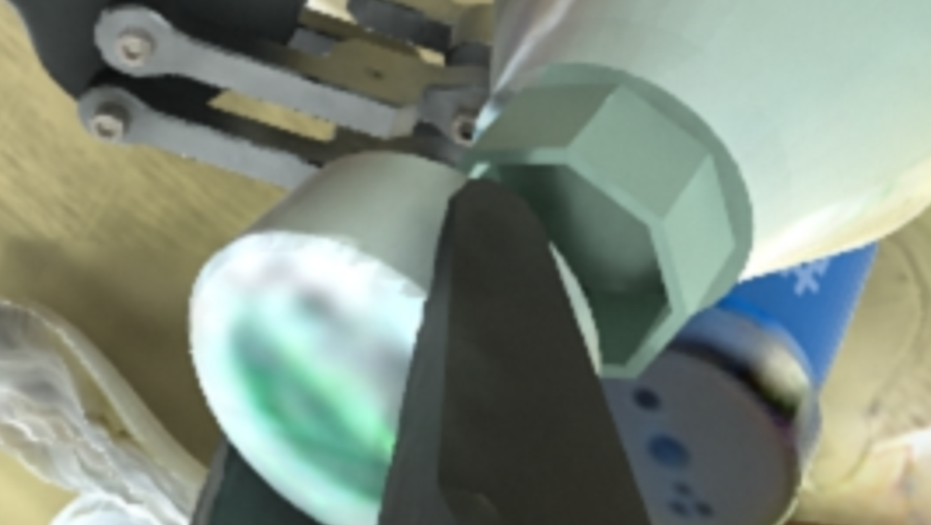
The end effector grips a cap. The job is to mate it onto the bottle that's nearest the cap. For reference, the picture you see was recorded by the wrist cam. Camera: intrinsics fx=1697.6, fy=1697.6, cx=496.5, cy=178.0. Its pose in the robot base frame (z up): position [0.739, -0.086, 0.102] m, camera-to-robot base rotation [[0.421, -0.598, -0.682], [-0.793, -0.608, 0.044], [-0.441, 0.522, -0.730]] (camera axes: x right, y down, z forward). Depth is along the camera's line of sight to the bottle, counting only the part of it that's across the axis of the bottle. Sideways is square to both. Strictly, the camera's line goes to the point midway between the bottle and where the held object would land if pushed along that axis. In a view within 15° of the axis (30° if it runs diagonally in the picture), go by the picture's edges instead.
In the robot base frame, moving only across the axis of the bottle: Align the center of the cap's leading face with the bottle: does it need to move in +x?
yes
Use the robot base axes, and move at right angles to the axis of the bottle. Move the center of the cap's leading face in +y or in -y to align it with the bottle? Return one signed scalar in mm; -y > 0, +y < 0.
5.6
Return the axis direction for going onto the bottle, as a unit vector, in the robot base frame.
[0.00, 0.00, -1.00]
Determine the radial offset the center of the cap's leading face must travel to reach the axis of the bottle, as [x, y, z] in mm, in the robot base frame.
[2.5, -5.6, 0.0]
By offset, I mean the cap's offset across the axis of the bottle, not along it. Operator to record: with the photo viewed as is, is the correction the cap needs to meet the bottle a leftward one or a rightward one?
Rightward
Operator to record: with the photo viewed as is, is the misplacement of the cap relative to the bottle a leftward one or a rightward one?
Leftward
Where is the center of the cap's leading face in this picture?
(437, 307)
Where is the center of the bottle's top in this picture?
(552, 267)
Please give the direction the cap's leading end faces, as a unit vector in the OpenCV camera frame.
[0.48, -0.48, 0.73]
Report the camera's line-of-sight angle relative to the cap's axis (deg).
47°
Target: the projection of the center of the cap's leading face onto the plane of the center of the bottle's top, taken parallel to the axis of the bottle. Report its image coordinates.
(488, 244)
